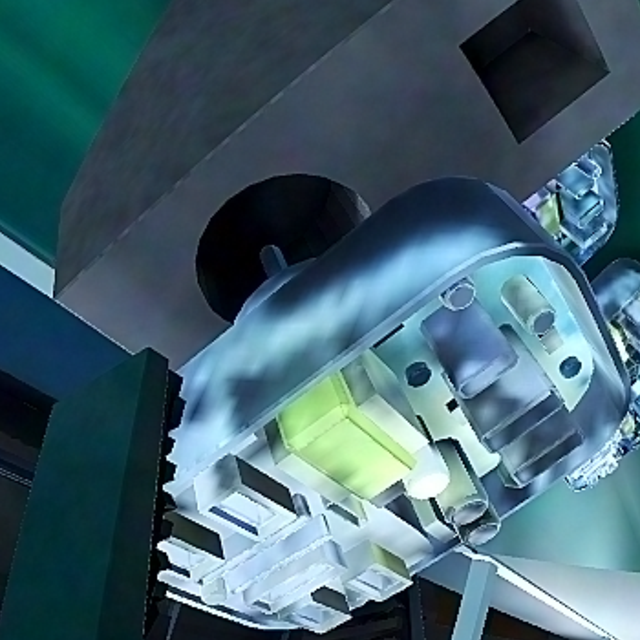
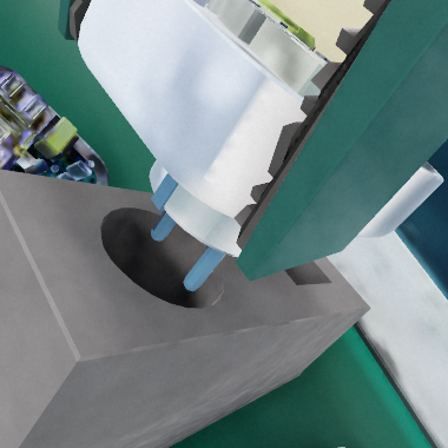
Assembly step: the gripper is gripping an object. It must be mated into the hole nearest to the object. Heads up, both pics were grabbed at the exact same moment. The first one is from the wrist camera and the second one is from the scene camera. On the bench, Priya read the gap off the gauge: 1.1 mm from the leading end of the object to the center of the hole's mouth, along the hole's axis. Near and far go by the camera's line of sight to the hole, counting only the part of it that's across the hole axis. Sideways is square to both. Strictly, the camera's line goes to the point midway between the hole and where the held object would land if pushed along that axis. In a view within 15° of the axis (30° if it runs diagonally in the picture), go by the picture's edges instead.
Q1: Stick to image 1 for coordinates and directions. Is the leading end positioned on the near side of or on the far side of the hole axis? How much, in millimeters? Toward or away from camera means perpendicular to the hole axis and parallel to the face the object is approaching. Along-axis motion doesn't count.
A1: far side, 4.3 mm
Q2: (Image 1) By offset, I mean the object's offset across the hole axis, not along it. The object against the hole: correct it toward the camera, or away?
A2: toward the camera
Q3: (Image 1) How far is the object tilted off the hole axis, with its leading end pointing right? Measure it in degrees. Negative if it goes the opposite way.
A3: 0
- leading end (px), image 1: (295, 276)
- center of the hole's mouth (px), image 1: (288, 258)
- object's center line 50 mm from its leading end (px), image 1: (371, 448)
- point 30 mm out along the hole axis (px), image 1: (327, 347)
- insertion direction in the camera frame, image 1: [-0.16, -0.64, 0.75]
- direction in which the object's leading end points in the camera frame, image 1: [-0.17, -0.64, 0.75]
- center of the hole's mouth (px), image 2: (166, 254)
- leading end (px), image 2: (171, 262)
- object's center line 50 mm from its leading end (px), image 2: (283, 109)
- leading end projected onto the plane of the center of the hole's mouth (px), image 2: (169, 265)
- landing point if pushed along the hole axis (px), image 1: (294, 273)
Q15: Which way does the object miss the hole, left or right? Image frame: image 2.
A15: right
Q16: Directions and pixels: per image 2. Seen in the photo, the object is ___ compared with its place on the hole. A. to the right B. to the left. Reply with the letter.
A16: A
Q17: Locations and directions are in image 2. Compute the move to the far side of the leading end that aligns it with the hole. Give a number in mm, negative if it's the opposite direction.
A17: +3.6
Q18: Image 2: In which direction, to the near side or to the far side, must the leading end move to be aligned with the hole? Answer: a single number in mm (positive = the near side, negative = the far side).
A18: -3.6
